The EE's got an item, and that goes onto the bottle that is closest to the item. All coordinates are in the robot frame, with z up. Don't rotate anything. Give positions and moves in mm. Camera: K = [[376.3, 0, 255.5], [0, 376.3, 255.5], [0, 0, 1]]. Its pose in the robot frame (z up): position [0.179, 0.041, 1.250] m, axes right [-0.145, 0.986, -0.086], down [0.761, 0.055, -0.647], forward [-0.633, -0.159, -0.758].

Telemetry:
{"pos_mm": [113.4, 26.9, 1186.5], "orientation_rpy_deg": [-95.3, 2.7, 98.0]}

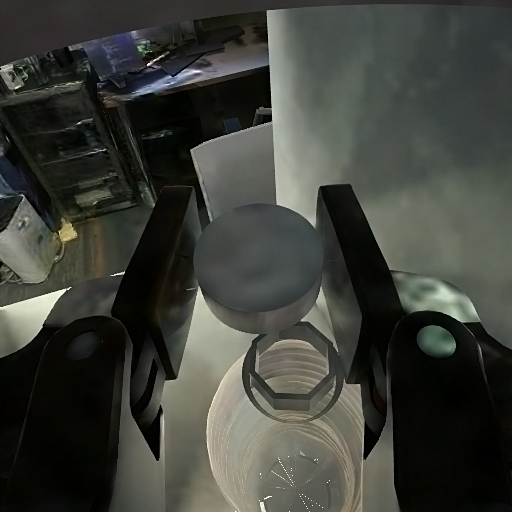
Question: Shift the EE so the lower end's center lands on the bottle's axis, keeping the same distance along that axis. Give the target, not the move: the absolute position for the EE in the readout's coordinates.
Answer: [123.4, 34.7, 1186.5]
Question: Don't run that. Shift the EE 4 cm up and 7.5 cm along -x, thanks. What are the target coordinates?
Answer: [38.4, 26.9, 1226.5]
